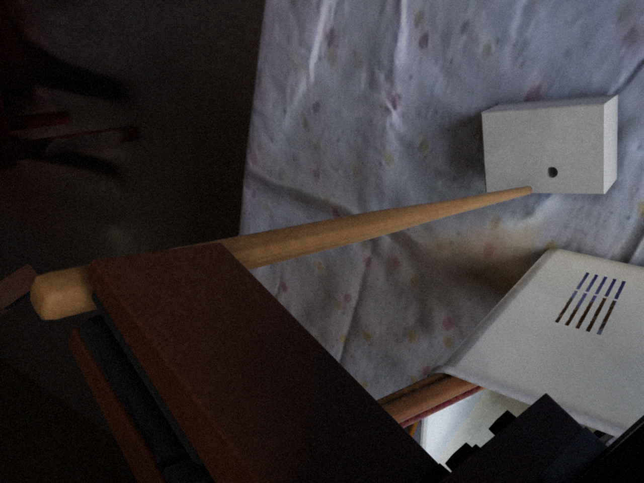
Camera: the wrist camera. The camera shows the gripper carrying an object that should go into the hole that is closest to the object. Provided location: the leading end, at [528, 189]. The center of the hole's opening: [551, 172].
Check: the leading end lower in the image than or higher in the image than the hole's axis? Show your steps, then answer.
Leading end at [528, 189], hole at [551, 172]
Gap along the axis ≈ 32.8 mm
Pushed straight in, it lands at [547, 174]
Its miss has a component of 2.8 px down in the image
Scale that way ≈ 1.77 px/mm
Offset = 2.8 / 1.77 = 1.6 mm
Answer: lower
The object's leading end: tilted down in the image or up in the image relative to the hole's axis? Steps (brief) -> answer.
Leading end at [528, 189]
50 mm back along its center line: [490, 198]
If it were straight, that would be at [494, 219]
The difference has a component of 19.3 px up in the image
At about 2.14 px/mm, that's 19.3 / 2.14 = 9.0 mm
Its tail end leans asin(9.0 / 50) = 10° that way, so its leading end points down in the image
Answer: down
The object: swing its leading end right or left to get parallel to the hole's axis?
left
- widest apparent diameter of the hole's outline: 12 px
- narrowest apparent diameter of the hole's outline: 11 px
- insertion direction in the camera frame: [0.58, -0.33, 0.74]
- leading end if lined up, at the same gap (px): [534, 187]
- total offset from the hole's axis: 2.8 mm
